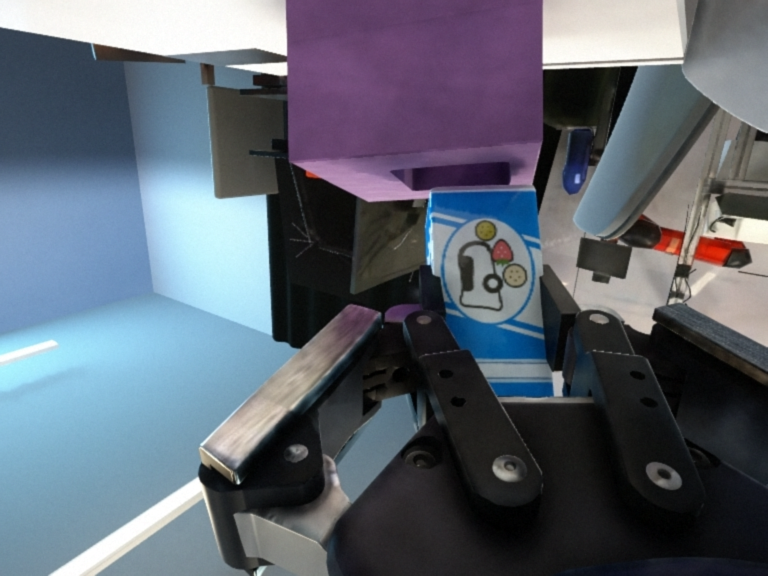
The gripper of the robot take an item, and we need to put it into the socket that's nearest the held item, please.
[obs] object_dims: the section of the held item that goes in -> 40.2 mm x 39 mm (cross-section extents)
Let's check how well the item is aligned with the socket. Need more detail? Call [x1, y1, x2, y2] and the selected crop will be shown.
[330, 120, 670, 460]
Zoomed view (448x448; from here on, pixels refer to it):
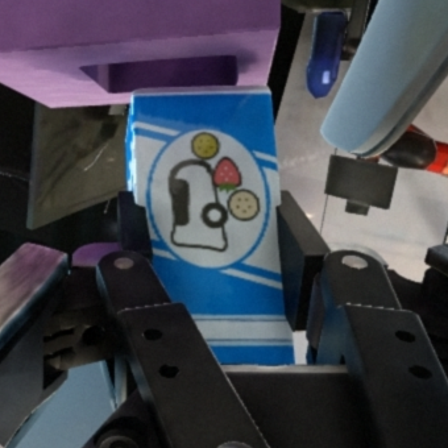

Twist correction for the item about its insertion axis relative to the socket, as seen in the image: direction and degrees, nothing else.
counterclockwise 13.2°

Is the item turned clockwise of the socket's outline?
Yes.

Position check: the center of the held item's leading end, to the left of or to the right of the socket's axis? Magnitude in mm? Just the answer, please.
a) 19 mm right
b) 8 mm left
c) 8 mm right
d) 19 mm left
c

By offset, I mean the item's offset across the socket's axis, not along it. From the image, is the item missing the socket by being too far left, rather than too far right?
No

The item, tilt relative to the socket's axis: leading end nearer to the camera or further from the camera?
further

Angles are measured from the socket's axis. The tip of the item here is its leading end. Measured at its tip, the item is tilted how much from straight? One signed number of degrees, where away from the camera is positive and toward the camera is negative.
+13.7°

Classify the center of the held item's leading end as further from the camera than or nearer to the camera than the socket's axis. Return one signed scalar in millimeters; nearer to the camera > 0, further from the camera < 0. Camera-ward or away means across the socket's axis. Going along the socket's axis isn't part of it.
0

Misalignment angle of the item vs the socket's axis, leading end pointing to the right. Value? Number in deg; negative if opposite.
-2.5

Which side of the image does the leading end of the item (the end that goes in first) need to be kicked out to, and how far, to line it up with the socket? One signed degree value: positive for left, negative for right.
-2.5°
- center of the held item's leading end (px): (190, 111)
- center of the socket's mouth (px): (164, 76)
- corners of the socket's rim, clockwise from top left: (75, 65), (239, 53), (239, 86), (109, 94)
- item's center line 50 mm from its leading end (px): (200, 274)
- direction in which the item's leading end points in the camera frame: [-0.01, -0.98, 0.21]
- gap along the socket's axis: 11 mm
